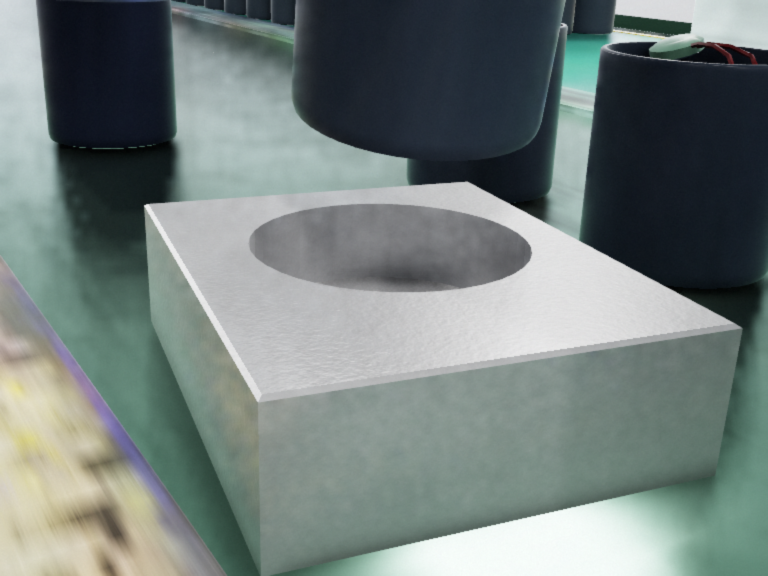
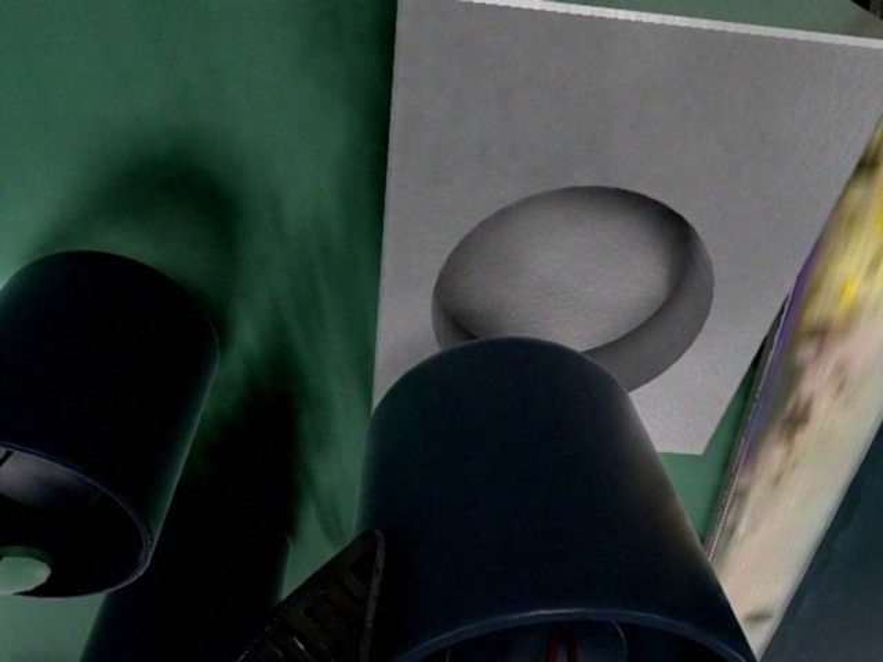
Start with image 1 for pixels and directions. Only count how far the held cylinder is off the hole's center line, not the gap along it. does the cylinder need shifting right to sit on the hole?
no

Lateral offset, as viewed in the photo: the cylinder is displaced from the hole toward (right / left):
Right

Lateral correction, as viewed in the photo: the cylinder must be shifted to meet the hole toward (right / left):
Left

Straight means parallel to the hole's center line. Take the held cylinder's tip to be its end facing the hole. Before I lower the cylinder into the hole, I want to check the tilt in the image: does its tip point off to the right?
No

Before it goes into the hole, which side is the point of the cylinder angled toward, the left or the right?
It's angled toward the left.

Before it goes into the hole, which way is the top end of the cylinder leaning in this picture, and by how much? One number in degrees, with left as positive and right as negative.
-4°

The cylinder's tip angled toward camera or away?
away

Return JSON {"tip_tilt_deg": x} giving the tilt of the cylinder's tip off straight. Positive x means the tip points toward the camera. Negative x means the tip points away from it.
{"tip_tilt_deg": -10}

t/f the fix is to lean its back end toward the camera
false

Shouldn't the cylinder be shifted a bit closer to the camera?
Yes

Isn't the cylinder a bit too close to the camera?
No
